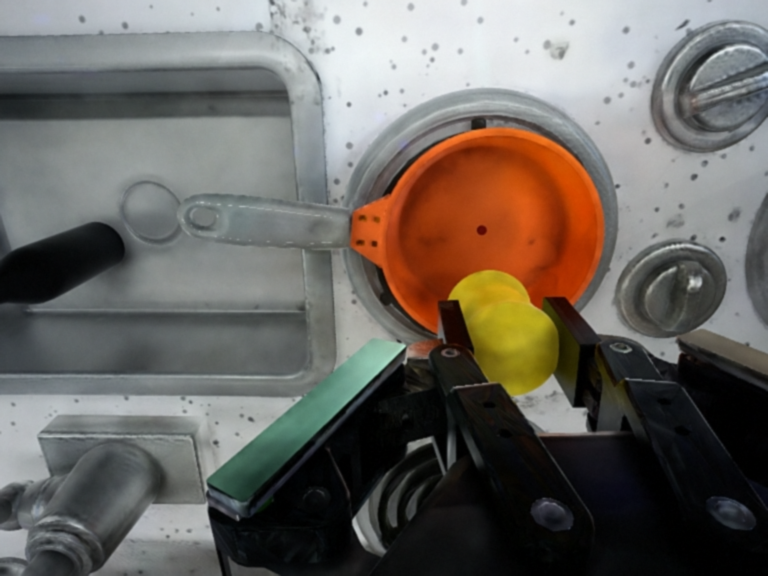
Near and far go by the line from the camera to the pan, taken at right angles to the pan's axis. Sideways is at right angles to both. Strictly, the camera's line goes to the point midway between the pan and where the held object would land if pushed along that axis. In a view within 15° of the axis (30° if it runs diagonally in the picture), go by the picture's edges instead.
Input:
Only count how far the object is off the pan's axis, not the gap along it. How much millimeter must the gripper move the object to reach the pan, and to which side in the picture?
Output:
13.7 mm to the right
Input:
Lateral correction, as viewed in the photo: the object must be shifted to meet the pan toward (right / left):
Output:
Right
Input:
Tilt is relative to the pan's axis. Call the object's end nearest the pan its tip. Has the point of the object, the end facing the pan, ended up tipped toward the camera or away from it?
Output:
Away from it
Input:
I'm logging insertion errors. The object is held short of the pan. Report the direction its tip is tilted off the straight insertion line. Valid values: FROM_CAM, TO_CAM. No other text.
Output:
FROM_CAM
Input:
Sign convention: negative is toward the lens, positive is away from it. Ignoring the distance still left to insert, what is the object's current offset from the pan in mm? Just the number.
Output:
22.4
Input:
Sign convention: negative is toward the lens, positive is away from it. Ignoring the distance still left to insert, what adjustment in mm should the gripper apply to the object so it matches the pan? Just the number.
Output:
-22.4
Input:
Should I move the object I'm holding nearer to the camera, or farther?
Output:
I should move it nearer.
